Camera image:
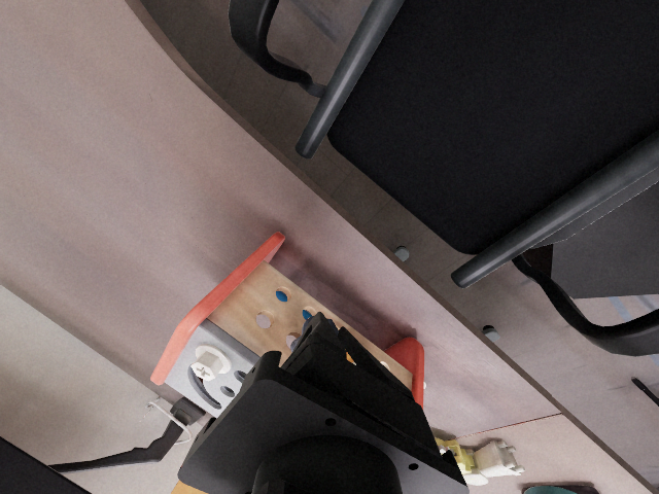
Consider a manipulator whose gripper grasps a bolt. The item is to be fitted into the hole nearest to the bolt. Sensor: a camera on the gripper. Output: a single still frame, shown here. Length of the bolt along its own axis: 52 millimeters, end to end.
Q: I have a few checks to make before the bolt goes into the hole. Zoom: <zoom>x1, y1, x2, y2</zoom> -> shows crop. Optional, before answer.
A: <zoom>240, 290, 350, 400</zoom>
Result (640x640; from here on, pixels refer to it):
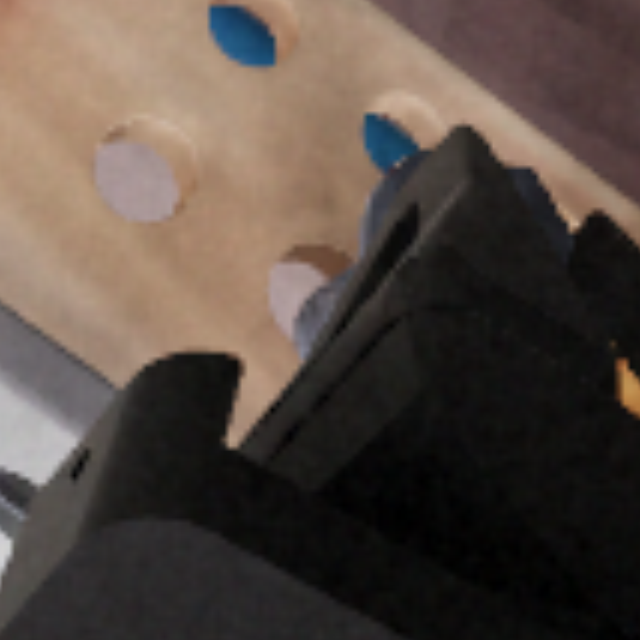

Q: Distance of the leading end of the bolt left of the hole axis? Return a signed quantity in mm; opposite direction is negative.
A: -2.8

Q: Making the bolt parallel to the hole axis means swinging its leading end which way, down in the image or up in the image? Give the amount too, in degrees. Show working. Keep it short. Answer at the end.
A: Leading end at (331,337)
10 mm back along its center line: (360,320)
If it were straight, that would be at (359,318)
The difference has a component of 1.4 px down in the image
At about 6.62 px/mm, that's 1.4 / 6.62 = 0.2 mm
Its back end leans asin(0.2 / 10) = 1° that way, so its leading end points up in the image
So: down, 1°

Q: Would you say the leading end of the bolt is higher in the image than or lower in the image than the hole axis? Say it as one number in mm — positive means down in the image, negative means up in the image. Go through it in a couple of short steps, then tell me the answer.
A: Leading end at (331,337), hole at (318,295)
Gap along the axis ≈ 0.6 mm
Pushed straight in, it lands at (329,338)
Its miss has a component of 40.4 px down in the image
Scale that way ≈ 6.36 px/mm
Offset = 40.4 / 6.36 = 6.4 mm
So: +6.4

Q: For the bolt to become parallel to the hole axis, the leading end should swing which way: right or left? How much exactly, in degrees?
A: right, 2°
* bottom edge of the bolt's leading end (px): (326,385)
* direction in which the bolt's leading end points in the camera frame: [-0.54, 0.55, 0.63]
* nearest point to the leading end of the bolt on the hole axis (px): (319,294)
